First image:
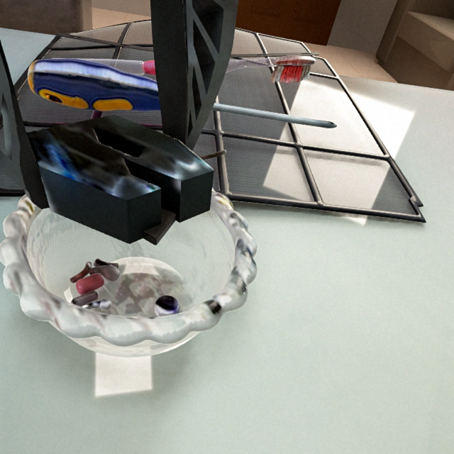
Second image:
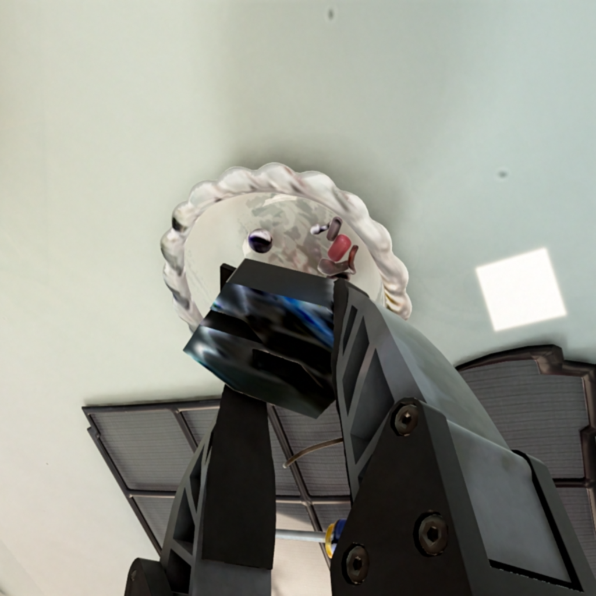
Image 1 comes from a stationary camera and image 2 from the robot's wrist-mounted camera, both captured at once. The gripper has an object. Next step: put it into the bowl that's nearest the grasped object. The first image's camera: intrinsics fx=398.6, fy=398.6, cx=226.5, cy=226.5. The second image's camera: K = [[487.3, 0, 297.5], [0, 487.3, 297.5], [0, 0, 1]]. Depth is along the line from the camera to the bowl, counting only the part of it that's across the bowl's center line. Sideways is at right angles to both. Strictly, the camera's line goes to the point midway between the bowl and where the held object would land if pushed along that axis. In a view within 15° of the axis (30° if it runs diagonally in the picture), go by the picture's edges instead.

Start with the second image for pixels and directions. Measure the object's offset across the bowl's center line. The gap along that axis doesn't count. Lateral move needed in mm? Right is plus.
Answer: -7.8 mm
